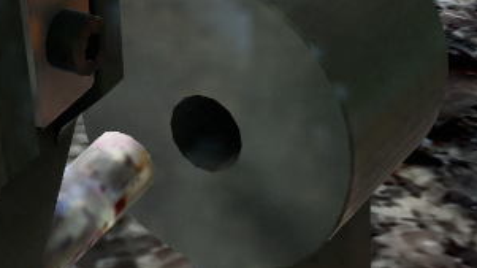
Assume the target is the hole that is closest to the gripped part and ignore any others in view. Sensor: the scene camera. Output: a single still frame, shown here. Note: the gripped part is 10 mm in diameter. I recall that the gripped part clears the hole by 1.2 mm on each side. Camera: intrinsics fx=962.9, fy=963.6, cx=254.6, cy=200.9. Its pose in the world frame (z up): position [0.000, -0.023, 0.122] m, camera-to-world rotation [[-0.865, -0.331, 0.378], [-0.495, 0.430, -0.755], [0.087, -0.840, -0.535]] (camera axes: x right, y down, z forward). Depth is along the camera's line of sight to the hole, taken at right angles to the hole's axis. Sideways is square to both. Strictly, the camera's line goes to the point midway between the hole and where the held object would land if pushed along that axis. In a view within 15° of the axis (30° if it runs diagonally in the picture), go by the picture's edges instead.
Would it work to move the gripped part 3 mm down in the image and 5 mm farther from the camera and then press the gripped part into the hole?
No. That move goes the wrong way. Swing the gripped part's tail end 8° up in the image and 8° closer to the camera, pivoting on its leading end. Shift the gripped part 3 mm down in the image and 5 mm closer to the camera. Then push it straight in.

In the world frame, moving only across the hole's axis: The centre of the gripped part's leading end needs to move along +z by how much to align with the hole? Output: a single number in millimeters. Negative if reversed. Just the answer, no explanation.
1

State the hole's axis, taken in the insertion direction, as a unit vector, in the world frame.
[0.00, -1.00, 0.00]

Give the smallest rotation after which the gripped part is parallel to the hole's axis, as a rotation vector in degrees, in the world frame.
[11, 0, 0]

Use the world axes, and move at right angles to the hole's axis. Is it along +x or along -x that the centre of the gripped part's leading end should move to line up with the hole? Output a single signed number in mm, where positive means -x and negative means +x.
6

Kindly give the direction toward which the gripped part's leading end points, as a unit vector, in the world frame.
[0.01, -0.98, 0.19]
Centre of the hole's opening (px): (205, 134)
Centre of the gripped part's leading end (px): (129, 158)
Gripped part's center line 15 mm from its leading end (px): (62, 221)
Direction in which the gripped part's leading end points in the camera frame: [0.50, -0.58, 0.64]
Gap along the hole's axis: 11 mm
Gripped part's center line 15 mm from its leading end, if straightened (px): (60, 204)
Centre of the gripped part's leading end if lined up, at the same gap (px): (164, 163)
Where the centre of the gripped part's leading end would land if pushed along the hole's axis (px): (170, 130)
